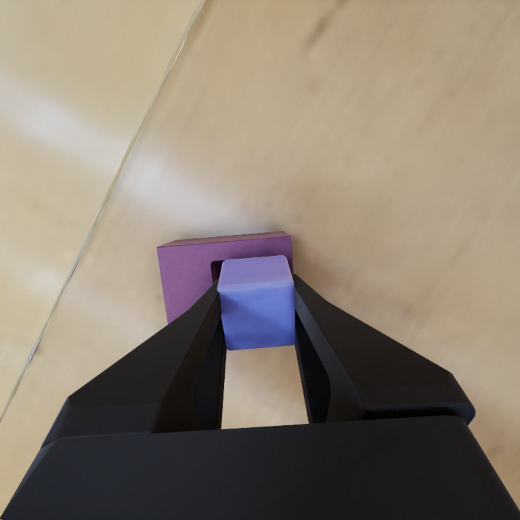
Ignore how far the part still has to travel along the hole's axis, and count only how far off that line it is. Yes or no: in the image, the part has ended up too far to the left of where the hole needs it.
No
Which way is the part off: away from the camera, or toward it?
toward
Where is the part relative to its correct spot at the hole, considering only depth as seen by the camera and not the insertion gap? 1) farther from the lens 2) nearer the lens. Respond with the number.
2
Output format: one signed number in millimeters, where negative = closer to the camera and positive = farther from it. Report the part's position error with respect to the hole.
-4.7
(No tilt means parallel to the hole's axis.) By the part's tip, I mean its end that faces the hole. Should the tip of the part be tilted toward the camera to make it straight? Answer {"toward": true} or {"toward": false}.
{"toward": false}
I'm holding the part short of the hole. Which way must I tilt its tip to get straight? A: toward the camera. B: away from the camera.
B
